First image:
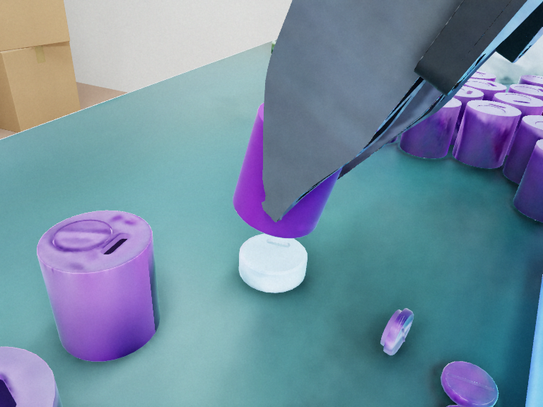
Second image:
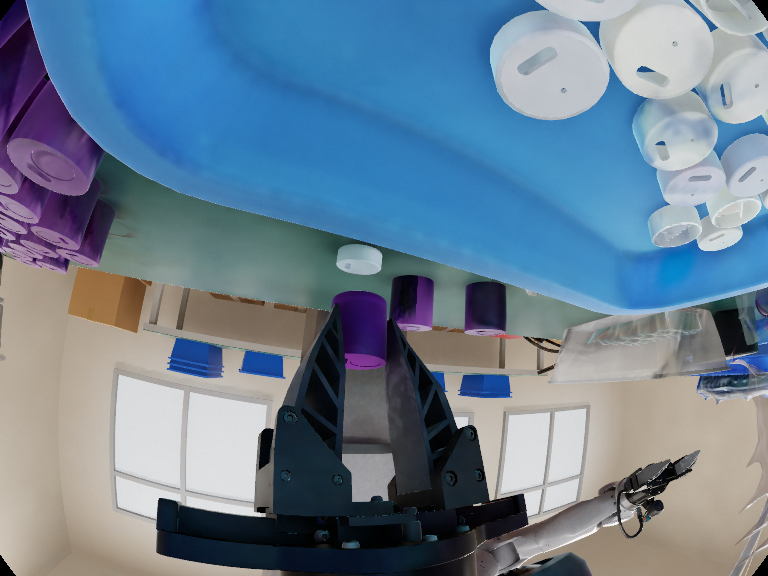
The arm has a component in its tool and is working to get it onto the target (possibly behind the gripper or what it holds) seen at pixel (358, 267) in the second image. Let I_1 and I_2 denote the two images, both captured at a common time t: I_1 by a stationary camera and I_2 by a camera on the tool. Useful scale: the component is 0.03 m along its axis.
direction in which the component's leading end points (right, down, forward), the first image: [-0.28, 0.78, 0.56]
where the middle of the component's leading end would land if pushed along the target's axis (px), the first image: (271, 256)
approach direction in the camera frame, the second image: [0.08, -0.96, 0.27]
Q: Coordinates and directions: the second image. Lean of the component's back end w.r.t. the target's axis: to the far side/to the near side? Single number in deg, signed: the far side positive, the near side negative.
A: -13
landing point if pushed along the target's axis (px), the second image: (363, 268)
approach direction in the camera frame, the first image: [-0.06, 0.86, 0.51]
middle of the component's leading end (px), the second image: (359, 303)
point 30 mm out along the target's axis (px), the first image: (279, 172)
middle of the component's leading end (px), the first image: (275, 209)
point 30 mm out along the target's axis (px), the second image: (352, 325)
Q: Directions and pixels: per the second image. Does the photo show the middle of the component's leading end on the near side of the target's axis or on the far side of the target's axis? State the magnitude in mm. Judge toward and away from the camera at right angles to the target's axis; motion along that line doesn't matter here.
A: far side, 0.1 mm
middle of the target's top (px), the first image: (273, 252)
